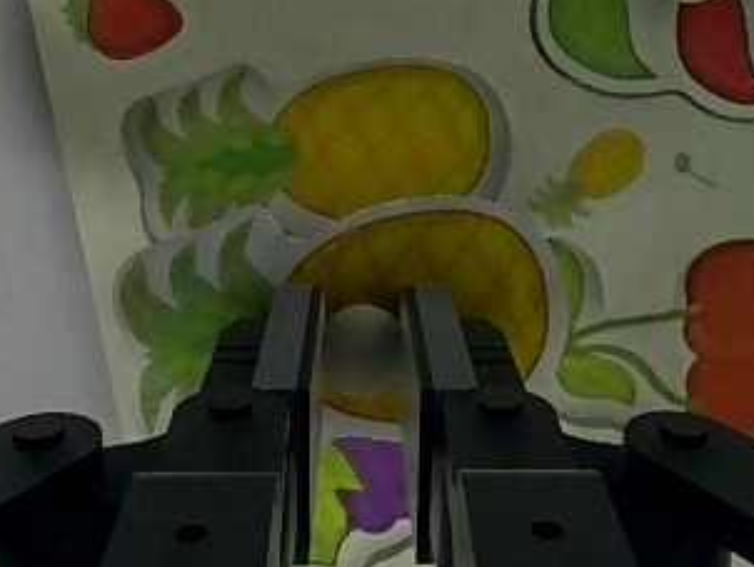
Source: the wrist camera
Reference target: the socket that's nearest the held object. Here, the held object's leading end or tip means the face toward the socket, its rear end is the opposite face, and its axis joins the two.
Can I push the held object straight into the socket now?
No. Tilt the held object's rear end 23 degrees further from the camera, pivoting on its leading end. Move the held object 4.1 mm to the left and 9.8 mm nearer to the camera. Then slide it straight in.
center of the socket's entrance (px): (321, 165)
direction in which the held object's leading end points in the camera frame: [-0.06, 0.03, 1.00]
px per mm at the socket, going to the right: 5.5
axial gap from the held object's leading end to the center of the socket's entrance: 35.9 mm
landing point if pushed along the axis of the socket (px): (344, 214)
